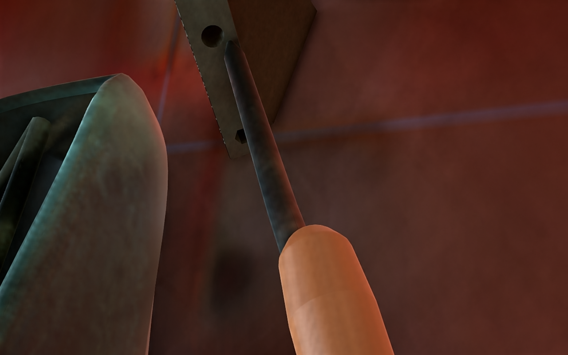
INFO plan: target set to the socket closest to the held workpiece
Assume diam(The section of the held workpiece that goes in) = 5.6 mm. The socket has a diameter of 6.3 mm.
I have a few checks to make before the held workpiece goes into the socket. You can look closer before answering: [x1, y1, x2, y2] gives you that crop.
[170, 10, 280, 120]
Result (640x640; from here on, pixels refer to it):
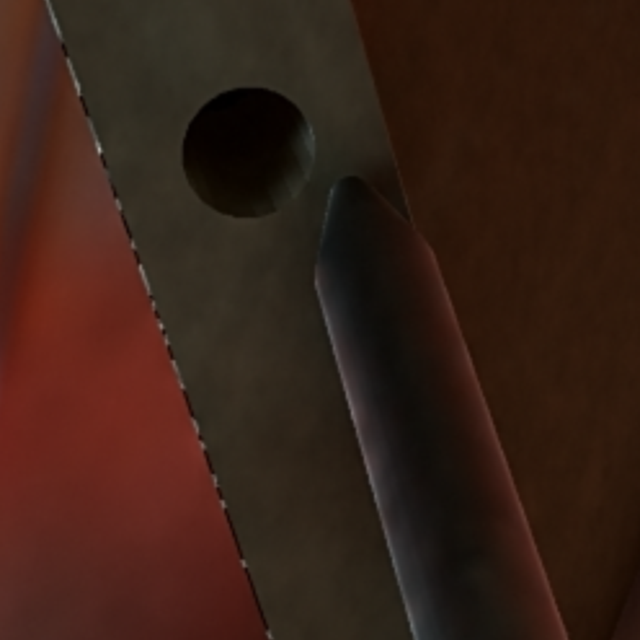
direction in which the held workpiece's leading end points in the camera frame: [-0.21, -0.66, 0.73]
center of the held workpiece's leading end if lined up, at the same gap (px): (252, 160)
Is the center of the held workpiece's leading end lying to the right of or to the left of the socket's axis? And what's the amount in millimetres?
right, 3.6 mm
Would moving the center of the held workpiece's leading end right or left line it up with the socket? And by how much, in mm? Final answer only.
left, 3.6 mm
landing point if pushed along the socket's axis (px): (347, 187)
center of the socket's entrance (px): (249, 153)
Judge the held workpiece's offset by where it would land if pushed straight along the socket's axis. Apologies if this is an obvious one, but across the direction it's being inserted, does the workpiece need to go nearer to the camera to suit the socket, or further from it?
nearer
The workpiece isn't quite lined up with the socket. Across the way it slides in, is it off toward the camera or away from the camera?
away
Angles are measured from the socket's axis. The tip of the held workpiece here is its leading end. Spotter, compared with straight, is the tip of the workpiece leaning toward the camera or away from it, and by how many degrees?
Toward the camera, 4°
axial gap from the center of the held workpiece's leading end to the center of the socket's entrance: 1.0 mm
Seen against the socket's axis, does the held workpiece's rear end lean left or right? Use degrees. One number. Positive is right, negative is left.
-5
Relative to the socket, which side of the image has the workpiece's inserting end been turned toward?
Right
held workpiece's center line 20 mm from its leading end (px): (413, 412)
